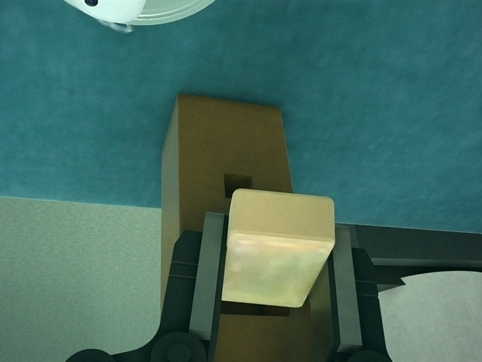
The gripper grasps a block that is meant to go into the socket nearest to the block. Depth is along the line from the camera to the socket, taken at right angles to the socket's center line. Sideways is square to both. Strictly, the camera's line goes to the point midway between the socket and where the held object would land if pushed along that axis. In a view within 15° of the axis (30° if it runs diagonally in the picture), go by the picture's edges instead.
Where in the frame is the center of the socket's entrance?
[248, 292]
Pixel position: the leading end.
[259, 285]
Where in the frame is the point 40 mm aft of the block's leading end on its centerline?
[280, 218]
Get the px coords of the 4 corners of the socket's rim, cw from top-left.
[206, 268], [284, 273], [290, 317], [208, 313]
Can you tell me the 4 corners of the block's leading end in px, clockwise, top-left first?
[220, 260], [300, 269], [299, 310], [216, 301]
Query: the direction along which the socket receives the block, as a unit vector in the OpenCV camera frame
[-0.27, 0.58, 0.76]
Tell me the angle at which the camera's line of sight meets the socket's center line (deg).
31°
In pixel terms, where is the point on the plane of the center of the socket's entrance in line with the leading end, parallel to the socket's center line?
[241, 311]
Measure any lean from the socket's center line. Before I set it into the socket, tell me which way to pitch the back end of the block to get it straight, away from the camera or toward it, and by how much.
Away from the camera by 7°
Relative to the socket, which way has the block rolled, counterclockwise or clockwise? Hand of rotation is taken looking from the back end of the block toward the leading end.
Clockwise
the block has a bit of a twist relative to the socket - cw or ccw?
cw
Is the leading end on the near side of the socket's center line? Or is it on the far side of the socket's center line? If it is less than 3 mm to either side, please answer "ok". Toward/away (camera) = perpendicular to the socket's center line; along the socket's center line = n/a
Near side
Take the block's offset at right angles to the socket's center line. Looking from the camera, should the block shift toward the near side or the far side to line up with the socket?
Far side
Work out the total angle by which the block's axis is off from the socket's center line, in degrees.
10°
